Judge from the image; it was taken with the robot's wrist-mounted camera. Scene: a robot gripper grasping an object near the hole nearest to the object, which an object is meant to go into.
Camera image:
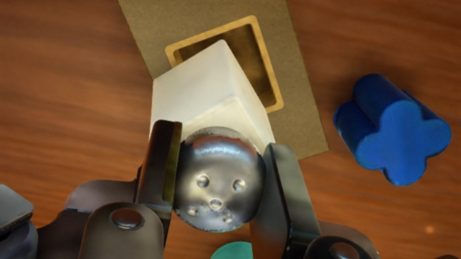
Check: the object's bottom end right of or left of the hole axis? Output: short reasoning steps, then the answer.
Leading end at (210, 96), hole at (226, 78)
Gap along the axis ≈ 10.0 mm
Pushed straight in, it lands at (210, 88)
Its miss has a component of 16.6 px left
Scale that way ≈ 2.45 px/mm
Offset = 16.6 / 2.45 = 6.8 mm
Answer: left

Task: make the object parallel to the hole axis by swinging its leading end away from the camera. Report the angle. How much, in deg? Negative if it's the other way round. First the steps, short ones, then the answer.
Leading end at (210, 96)
50 mm back along its center line: (214, 149)
If it were straight, that would be at (212, 153)
The difference has a component of 4.2 px closer to the camera
At about 3.11 px/mm, that's 4.2 / 3.11 = 1.4 mm
Its rear end leans asin(1.4 / 50) = 2° that way, so its leading end points farther from the camera
Answer: -2

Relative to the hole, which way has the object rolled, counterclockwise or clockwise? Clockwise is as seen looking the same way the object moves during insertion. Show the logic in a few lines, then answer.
Across its leading end, its midline runs from (176, 116) to (246, 75)
Matched to the hole, that would run from (172, 109) to (249, 82)
So it's rolled about 11° counterclockwise
Answer: counterclockwise

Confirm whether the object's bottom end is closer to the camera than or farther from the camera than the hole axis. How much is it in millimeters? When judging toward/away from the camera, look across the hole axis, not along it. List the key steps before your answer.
Leading end at (210, 96), hole at (226, 78)
Gap along the axis ≈ 10.0 mm
Pushed straight in, it lands at (210, 88)
Its miss has a component of 8.6 px farther from the camera
Scale that way ≈ 2.34 px/mm
Offset = 8.6 / 2.34 = 3.7 mm
Answer: farther, 3.7 mm
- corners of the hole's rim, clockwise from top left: (171, 51), (251, 22), (278, 103), (203, 129)
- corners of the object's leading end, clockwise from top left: (151, 79), (223, 37), (267, 111), (199, 149)
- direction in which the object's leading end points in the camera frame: [-0.06, -0.37, 0.93]
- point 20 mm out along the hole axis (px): (228, 94)
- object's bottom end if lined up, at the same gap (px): (227, 86)
